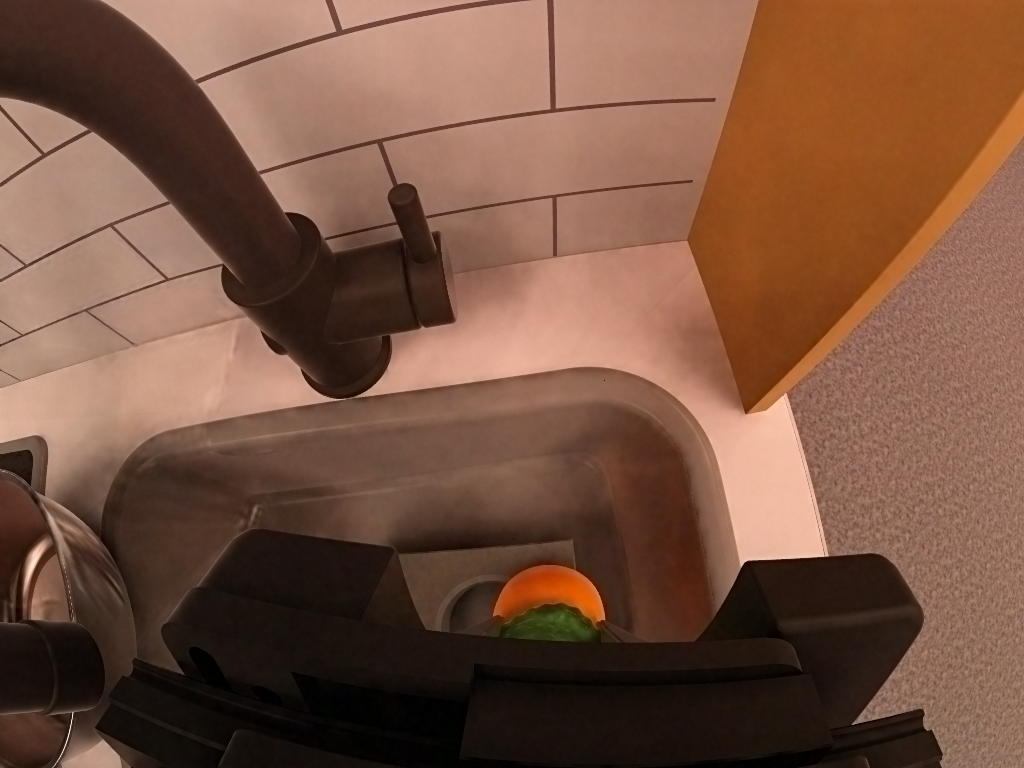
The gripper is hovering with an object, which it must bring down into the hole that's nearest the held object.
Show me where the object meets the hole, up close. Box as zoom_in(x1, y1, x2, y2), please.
zoom_in(320, 388, 700, 768)
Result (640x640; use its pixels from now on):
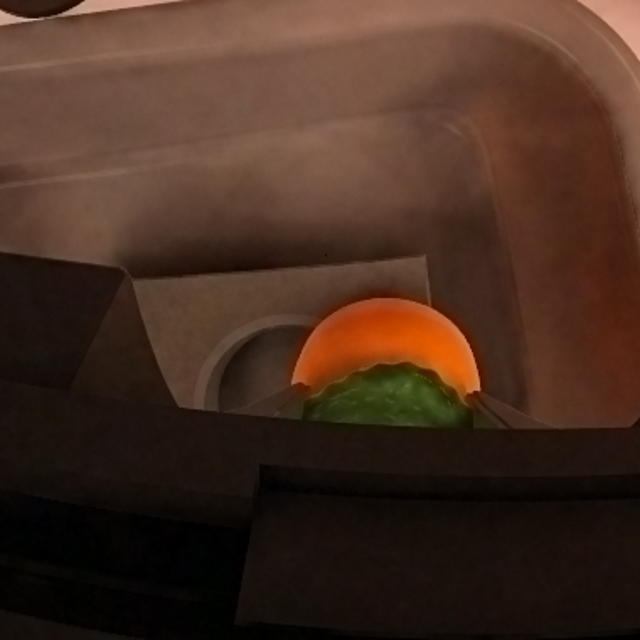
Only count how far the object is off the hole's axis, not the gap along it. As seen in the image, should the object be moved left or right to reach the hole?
Left
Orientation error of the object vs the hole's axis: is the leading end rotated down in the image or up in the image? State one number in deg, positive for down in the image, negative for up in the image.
-14
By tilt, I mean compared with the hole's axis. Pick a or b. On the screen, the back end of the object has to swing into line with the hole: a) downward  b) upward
b
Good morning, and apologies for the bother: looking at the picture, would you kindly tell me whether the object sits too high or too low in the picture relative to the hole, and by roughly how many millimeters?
Too high, by 7.2 mm
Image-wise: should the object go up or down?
Down
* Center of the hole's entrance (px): (290, 409)
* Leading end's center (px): (386, 379)
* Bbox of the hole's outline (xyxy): [204, 324, 378, 493]
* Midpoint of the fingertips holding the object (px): (381, 405)
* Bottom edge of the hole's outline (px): (290, 493)
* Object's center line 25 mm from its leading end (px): (383, 421)
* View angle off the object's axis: 18 deg
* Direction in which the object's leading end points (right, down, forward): [0.09, 0.12, 0.99]
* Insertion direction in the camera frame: [0.07, 0.36, 0.93]
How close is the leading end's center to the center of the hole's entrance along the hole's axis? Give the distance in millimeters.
Can't tell exactly when looking along the axis: roughly 0 to 20 mm. A side view would help.
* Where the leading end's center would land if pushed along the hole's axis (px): (386, 377)
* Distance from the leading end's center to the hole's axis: 22.0 mm
